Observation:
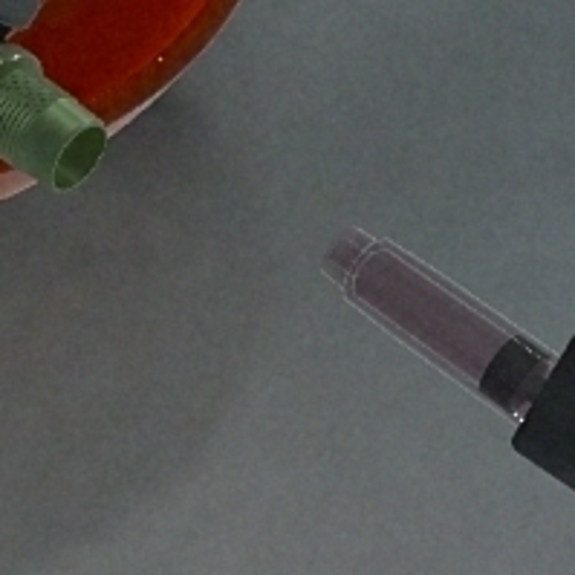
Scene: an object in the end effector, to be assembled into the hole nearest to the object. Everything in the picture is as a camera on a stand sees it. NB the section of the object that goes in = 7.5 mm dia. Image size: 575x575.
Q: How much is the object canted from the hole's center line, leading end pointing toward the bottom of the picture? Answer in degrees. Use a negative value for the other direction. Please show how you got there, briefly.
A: Leading end at [338, 249]
20 mm back along its center line: [502, 365]
If it were straight, that would be at [503, 363]
The difference has a component of 2.3 px toward the bottom of the picture
At about 10.75 px/mm, that's 2.3 / 10.75 = 0.2 mm
Its rear end leans asin(0.2 / 20) = 1° that way, so its leading end points toward the top of the picture
Answer: -1
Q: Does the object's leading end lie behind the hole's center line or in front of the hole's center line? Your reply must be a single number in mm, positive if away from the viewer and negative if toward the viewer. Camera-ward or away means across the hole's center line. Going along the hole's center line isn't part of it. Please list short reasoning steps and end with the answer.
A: Leading end at [338, 249], hole at [79, 157]
Gap along the axis ≈ 25.3 mm
Pushed straight in, it lands at [145, 115]
Its miss has a component of 29.4 px away from the viewer
Scale that way ≈ 4.67 px/mm
Offset = 29.4 / 4.67 = 6.3 mm
Answer: 6.3
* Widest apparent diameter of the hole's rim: 73 px
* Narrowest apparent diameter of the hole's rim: 34 px
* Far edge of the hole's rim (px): [93, 167]
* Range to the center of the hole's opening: 23.9 cm
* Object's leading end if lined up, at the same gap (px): [275, 297]
